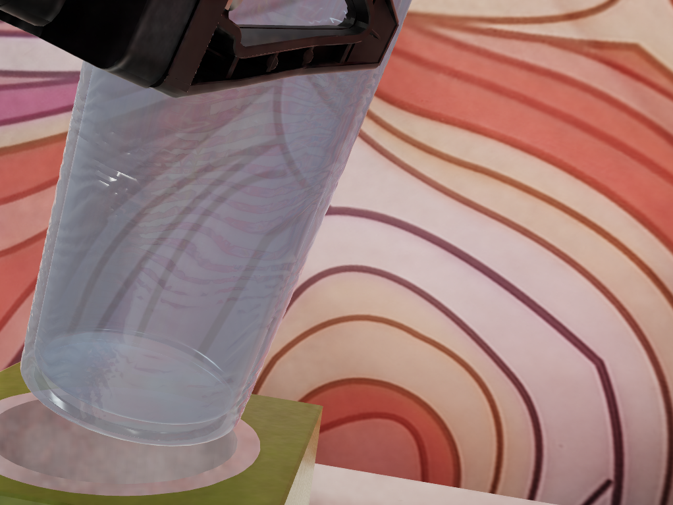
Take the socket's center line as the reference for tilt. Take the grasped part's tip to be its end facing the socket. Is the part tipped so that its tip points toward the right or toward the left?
Its tip points toward the left.

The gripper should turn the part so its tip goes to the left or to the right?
So the tip goes to the right.

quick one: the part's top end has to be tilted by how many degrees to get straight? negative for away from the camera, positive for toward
-8°

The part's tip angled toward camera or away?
away

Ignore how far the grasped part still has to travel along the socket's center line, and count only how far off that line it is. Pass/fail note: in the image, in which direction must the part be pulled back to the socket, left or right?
Left

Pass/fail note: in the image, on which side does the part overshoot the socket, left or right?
Right

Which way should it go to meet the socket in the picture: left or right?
Left
